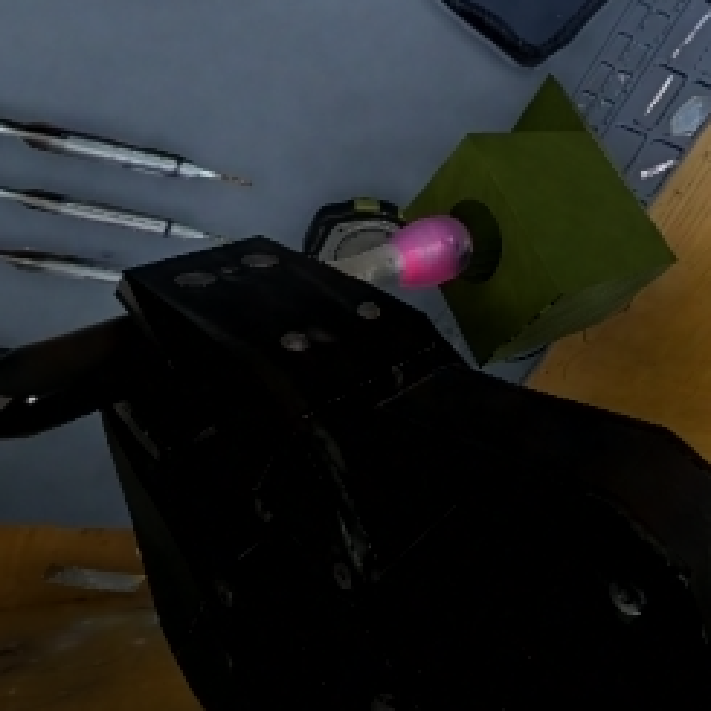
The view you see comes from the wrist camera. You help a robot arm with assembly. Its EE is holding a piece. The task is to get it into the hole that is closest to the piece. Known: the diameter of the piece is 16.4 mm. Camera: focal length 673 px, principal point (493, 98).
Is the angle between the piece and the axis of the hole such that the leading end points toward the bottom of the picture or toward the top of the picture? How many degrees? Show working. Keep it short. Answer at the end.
Leading end at (460, 240)
50 mm back along its center line: (306, 293)
If it were straight, that would be at (286, 270)
The difference has a component of 26.6 px toward the bottom of the picture
At about 5.01 px/mm, that's 26.6 / 5.01 = 5.3 mm
Its back end leans asin(5.3 / 50) = 6° that way, so its leading end points toward the top of the picture
Answer: Up, 6°
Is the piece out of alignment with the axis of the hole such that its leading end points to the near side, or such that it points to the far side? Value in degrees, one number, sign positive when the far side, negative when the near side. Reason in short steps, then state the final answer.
If it were straight, the piece would be seen about 47° from end-on
It's seen about 41° from end-on
Its back end leans 47 - 41 = 6° to the near side, so its leading end points to the far side
Answer: 6
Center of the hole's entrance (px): (471, 241)
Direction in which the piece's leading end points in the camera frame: [0.58, -0.04, 0.81]
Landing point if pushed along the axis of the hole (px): (469, 239)
